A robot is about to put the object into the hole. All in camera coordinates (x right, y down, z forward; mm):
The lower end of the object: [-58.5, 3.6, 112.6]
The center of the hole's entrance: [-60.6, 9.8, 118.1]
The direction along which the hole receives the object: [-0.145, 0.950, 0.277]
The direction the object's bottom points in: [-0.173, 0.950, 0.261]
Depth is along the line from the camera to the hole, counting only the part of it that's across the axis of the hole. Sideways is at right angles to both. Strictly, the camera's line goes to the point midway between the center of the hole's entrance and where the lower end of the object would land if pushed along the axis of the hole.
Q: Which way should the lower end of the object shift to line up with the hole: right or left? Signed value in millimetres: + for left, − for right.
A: -0.7
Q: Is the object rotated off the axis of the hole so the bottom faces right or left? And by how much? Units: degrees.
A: 2° left
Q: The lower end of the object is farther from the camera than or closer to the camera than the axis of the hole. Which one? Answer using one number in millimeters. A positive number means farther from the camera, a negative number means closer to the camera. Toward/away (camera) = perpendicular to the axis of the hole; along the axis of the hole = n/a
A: -3.7
